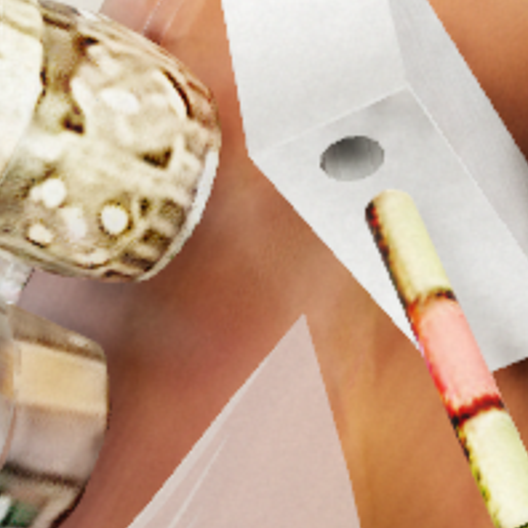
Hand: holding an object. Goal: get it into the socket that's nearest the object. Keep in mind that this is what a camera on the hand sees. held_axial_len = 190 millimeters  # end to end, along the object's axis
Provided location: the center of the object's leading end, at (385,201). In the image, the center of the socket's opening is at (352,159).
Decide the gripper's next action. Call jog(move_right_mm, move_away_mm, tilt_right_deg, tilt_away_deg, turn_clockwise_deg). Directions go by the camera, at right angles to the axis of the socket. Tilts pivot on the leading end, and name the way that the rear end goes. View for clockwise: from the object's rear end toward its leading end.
jog(-3.2, 5.8, -8, 0, 0)
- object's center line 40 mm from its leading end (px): (487,435)
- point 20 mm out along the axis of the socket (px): (376,267)
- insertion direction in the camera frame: [-0.21, -0.84, 0.50]
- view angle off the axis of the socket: 48°
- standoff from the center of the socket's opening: 13.8 mm
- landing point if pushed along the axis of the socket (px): (368,127)
